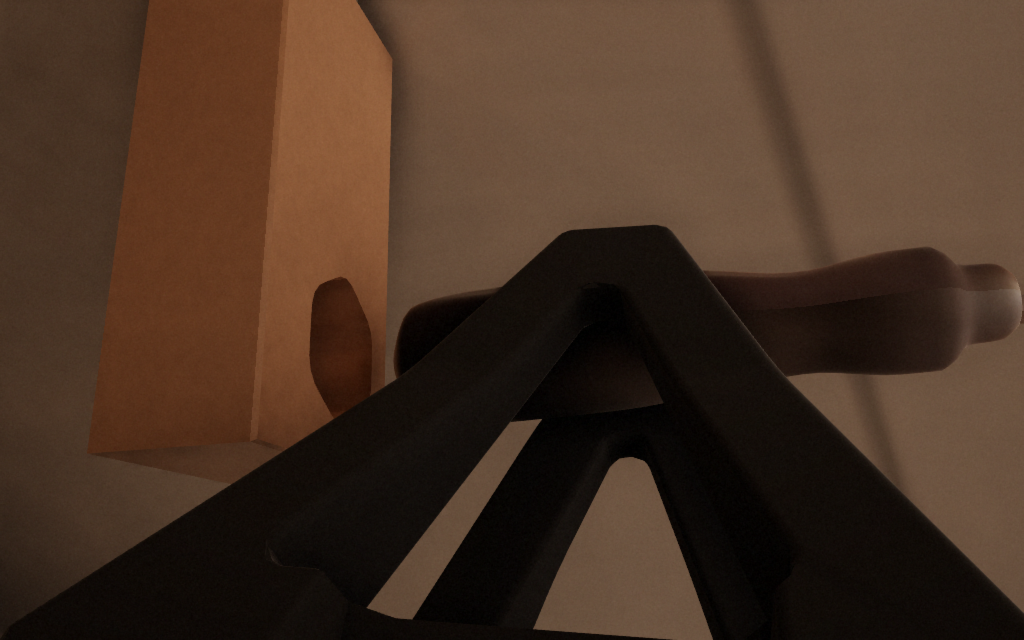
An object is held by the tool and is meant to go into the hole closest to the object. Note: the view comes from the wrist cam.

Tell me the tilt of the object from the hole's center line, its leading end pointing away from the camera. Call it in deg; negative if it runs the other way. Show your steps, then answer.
Leading end at [401, 366]
50 mm back along its center line: [775, 324]
If it were straight, that would be at [777, 332]
The difference has a component of 0.5 px away from the camera
At about 0.79 px/mm, that's 0.5 / 0.79 = 0.6 mm
Its rear end leans asin(0.6 / 50) = 1° that way, so its leading end points towards the camera
Answer: -1
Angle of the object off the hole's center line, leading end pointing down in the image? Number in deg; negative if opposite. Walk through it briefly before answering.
Leading end at [401, 366]
50 mm back along its center line: [775, 324]
If it were straight, that would be at [777, 332]
The difference has a component of 8.4 px up in the image
At about 7.95 px/mm, that's 8.4 / 7.95 = 1.1 mm
Its rear end leans asin(1.1 / 50) = 1° that way, so its leading end points down in the image
Answer: 1
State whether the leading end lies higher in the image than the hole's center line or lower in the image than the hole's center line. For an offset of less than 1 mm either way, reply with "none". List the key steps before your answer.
Leading end at [401, 366], hole at [343, 350]
Gap along the axis ≈ 6.7 mm
Pushed straight in, it lands at [356, 370]
Its miss has a component of 21.7 px down in the image
Scale that way ≈ 7.24 px/mm
Offset = 21.7 / 7.24 = 3.0 mm
Answer: lower
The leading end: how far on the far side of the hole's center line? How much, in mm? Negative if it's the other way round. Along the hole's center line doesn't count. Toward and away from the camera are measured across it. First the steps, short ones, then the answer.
Leading end at [401, 366], hole at [343, 350]
Gap along the axis ≈ 6.7 mm
Pushed straight in, it lands at [356, 370]
Its miss has a component of 10.6 px away from the camera
Scale that way ≈ 2.97 px/mm
Offset = 10.6 / 2.97 = 3.6 mm
Answer: 3.6
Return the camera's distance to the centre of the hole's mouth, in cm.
11.4 cm
